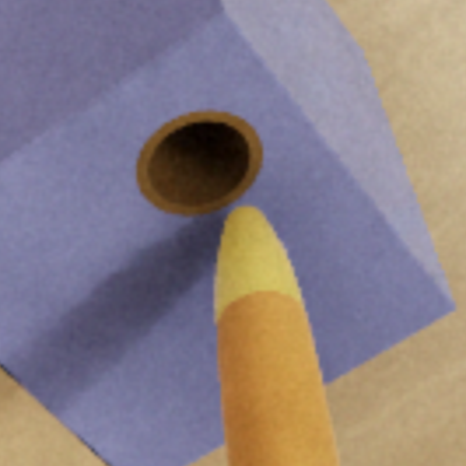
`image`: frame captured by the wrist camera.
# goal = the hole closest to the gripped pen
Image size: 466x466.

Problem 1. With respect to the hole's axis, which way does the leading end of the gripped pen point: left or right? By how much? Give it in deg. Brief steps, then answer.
Leading end at (244, 219)
30 mm back along its center line: (275, 421)
If it were straight, that would be at (301, 417)
The difference has a component of 26.6 px left
At about 10.17 px/mm, that's 26.6 / 10.17 = 2.6 mm
Its back end leans asin(2.6 / 30) = 5° that way, so its leading end points right
=> right, 5 degrees

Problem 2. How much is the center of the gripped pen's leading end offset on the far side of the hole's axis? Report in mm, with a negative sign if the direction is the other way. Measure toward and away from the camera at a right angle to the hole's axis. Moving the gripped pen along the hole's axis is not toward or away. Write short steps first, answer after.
Leading end at (244, 219), hole at (199, 164)
Gap along the axis ≈ 3.1 mm
Pushed straight in, it lands at (239, 200)
Its miss has a component of 46.7 px farther from the camera
Scale that way ≈ 7.25 px/mm
Offset = 46.7 / 7.25 = 6.4 mm
=> 6.4

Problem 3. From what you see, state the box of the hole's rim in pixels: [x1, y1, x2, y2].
[148, 120, 250, 206]
